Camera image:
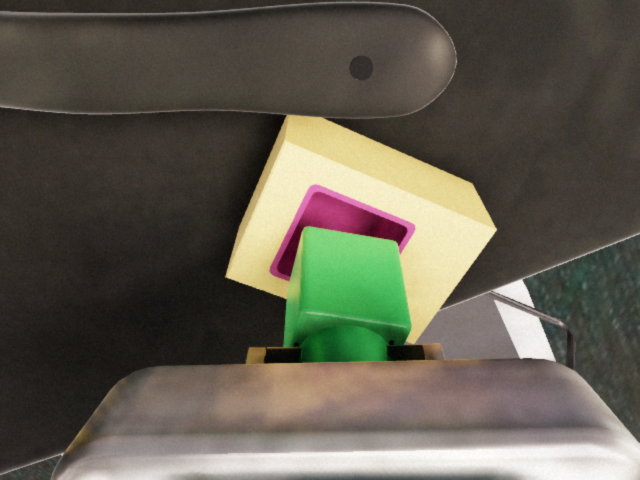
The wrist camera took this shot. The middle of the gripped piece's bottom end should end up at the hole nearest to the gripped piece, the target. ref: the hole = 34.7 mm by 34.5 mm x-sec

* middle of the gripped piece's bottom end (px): (340, 267)
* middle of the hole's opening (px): (340, 250)
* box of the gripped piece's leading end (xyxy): [286, 223, 399, 305]
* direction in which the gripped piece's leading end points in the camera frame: [0.00, -0.65, 0.76]
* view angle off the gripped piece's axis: 43 degrees
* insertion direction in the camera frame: [0.01, -0.53, 0.85]
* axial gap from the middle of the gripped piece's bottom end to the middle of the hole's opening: 5.8 mm
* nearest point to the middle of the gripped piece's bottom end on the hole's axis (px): (340, 259)
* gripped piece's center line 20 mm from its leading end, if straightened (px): (341, 304)
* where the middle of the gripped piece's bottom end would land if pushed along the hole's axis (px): (340, 257)
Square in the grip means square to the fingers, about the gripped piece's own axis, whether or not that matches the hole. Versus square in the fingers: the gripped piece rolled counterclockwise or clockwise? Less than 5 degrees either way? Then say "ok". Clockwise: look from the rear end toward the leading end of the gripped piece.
clockwise
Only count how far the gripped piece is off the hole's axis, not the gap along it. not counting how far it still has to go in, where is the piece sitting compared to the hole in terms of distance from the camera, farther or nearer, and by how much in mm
farther, 2.9 mm
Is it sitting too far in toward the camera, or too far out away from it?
Too far out away from it
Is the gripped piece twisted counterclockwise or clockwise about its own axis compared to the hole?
counterclockwise
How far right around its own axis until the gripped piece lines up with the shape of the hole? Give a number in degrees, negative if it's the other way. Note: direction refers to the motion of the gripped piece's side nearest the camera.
12
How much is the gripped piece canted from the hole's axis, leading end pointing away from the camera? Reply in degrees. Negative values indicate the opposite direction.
-9
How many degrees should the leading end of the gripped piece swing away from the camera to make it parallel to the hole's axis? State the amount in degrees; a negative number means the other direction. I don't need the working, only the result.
9
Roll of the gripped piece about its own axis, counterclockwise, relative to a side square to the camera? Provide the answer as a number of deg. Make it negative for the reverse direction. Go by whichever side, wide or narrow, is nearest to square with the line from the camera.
-15
